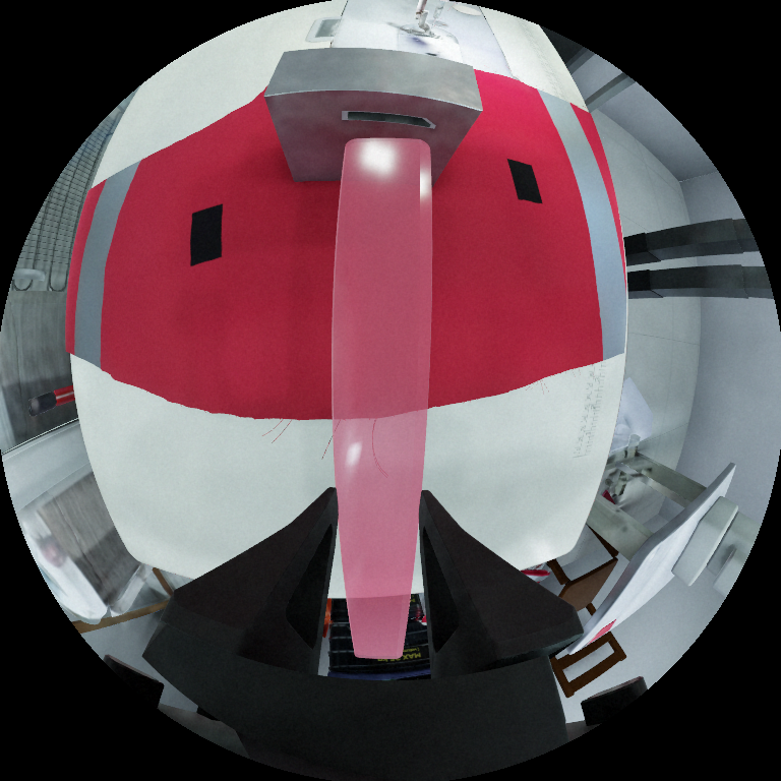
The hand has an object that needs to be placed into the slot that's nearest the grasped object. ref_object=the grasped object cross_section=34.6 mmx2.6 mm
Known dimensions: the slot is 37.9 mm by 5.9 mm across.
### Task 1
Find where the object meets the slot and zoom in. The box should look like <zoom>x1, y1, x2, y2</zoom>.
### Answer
<zoom>200, 0, 630, 430</zoom>
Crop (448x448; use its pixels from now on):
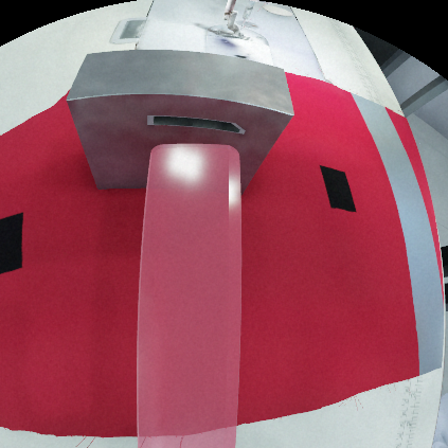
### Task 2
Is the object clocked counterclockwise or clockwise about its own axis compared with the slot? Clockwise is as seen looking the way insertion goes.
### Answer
Counterclockwise
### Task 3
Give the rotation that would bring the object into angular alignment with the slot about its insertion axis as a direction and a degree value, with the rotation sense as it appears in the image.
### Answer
clockwise 8 deg
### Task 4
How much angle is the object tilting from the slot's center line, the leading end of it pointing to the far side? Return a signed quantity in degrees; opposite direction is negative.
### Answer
1
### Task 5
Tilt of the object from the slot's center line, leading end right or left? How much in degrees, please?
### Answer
0°
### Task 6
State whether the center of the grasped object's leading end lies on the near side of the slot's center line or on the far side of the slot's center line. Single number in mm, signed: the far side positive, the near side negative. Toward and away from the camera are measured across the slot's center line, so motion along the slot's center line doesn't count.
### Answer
-3.2
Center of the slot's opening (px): (197, 122)
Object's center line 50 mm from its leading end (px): (191, 250)
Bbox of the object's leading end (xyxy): [154, 143, 234, 149]
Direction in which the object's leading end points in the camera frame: [0.03, -0.98, -0.18]
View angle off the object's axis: 47°
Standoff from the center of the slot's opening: 18.3 mm
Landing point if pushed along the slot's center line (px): (196, 118)
